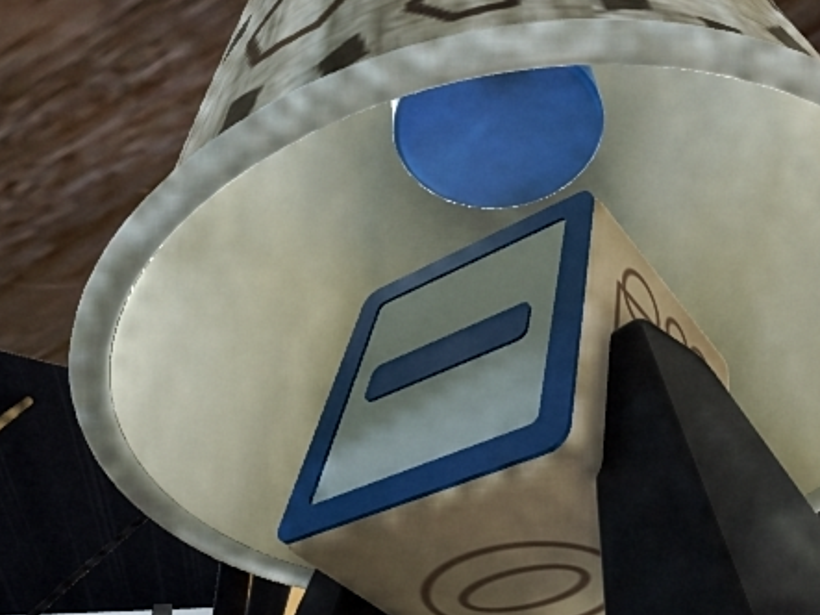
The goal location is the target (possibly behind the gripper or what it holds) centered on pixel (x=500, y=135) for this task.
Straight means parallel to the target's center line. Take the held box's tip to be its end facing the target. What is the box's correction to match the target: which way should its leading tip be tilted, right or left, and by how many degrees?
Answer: Left, 9.9 degrees
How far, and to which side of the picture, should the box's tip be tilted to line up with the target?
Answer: 9.9° to the left
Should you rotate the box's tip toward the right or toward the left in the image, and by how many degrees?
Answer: Toward the left, 9.9°
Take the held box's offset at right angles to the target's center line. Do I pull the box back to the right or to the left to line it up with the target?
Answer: left
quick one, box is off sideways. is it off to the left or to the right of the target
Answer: to the right
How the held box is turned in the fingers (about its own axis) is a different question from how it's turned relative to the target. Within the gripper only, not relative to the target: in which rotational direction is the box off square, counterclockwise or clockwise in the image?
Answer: Clockwise
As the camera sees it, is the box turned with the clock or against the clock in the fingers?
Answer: with
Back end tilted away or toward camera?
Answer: toward
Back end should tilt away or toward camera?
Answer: away
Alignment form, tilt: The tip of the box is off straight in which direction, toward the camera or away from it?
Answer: The tip is off straight by 4.2° away from the camera.
